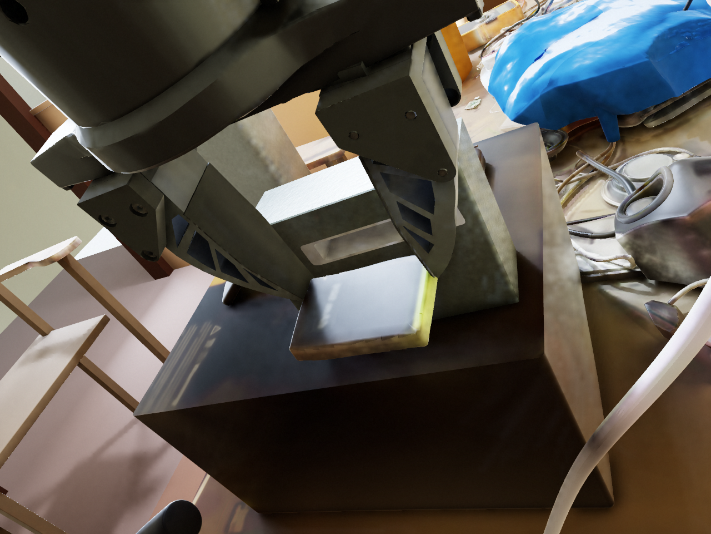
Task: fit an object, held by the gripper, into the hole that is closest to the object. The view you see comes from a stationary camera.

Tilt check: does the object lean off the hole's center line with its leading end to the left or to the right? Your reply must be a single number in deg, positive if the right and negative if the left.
-4.8
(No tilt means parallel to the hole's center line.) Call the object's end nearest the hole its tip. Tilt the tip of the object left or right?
Right
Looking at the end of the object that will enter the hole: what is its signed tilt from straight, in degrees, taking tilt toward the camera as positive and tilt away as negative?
7.0°
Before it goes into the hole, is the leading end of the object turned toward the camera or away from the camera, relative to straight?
toward
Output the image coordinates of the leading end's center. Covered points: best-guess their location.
(369, 269)
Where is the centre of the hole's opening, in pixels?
(377, 235)
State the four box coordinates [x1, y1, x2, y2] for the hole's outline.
[313, 205, 449, 261]
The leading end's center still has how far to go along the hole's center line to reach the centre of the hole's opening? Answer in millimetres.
22.0 mm
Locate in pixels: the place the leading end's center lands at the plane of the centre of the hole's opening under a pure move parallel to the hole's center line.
(378, 236)
